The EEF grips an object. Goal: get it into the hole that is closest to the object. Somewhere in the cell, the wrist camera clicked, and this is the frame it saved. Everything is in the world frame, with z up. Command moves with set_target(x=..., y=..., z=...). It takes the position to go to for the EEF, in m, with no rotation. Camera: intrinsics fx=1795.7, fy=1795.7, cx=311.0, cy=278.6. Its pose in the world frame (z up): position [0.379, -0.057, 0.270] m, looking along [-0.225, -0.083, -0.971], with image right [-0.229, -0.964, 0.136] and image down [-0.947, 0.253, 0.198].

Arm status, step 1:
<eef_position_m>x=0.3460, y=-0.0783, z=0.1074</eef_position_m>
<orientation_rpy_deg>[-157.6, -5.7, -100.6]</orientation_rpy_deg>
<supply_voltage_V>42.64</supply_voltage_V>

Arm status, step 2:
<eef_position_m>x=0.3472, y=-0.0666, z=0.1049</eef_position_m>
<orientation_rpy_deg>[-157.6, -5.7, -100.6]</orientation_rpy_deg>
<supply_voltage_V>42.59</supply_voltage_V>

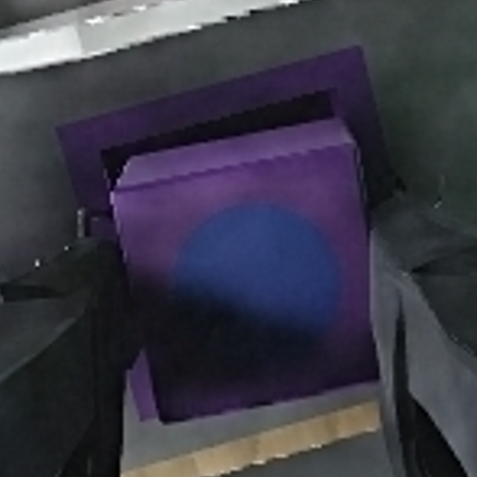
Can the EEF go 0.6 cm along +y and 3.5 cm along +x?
set_target(x=0.3822, y=-0.0606, z=0.1049)
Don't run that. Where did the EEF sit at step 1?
x=0.3460, y=-0.0783, z=0.1074
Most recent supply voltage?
42.59 V
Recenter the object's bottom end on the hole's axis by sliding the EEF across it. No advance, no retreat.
set_target(x=0.3471, y=-0.0664, z=0.1049)
